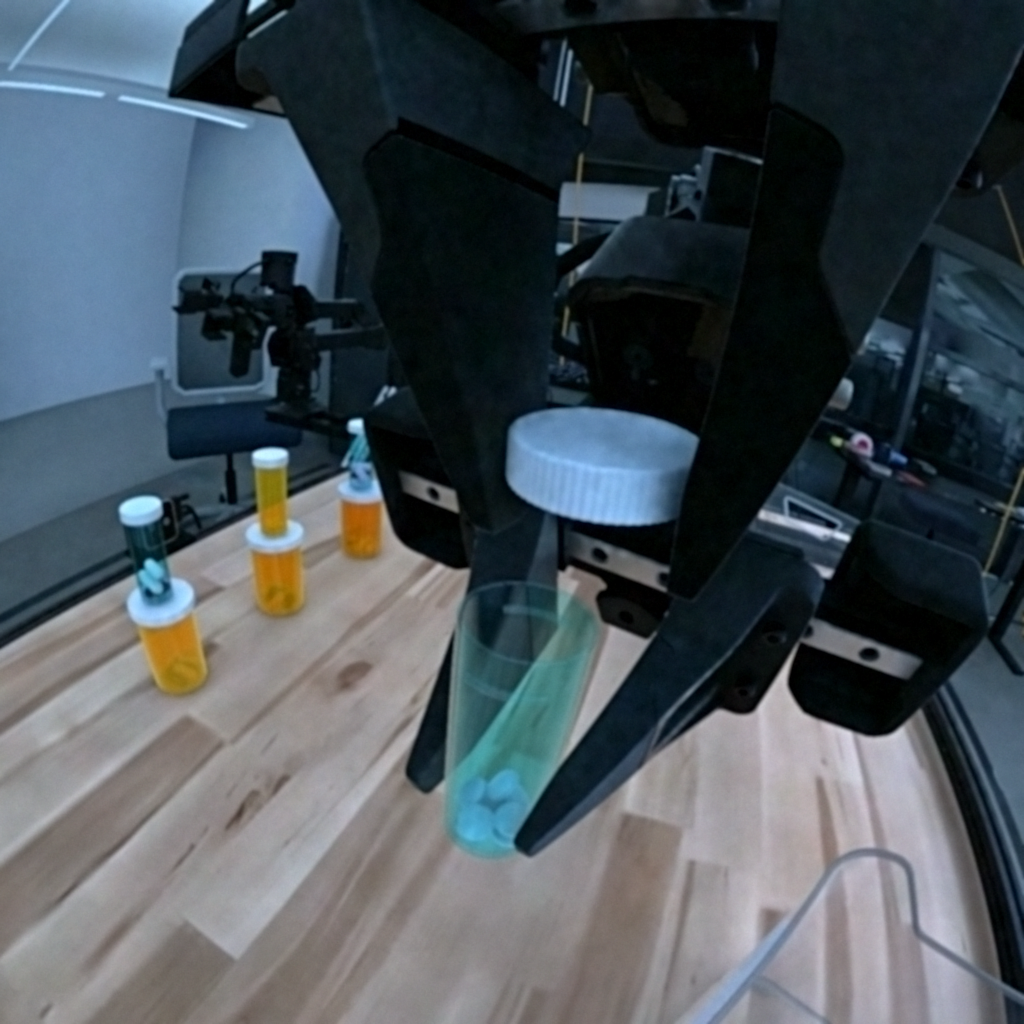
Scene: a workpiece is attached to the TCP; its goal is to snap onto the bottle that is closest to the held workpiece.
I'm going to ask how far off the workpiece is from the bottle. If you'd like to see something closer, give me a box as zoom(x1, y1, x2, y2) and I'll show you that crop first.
zoom(330, 340, 800, 810)
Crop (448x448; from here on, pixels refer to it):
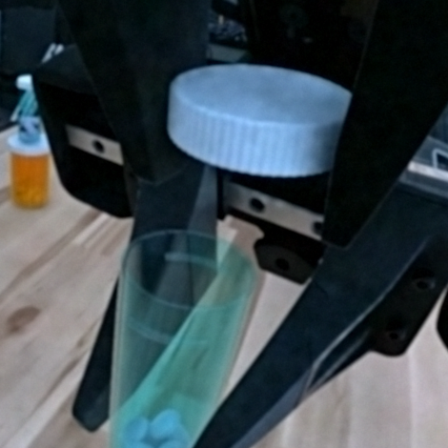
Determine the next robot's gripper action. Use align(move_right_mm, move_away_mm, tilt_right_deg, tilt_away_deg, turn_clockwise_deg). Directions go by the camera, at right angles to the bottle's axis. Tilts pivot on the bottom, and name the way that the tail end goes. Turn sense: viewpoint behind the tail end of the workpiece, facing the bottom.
align(-6.6, 0.9, 5, 4, 0)
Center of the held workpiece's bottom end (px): (261, 133)
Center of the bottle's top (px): (189, 264)
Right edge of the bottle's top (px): (257, 278)
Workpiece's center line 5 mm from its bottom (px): (265, 100)
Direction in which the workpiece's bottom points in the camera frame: [-0.04, 0.89, 0.45]
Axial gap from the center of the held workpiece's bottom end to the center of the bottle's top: 24.8 mm
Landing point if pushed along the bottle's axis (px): (228, 275)
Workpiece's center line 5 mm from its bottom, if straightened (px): (268, 100)
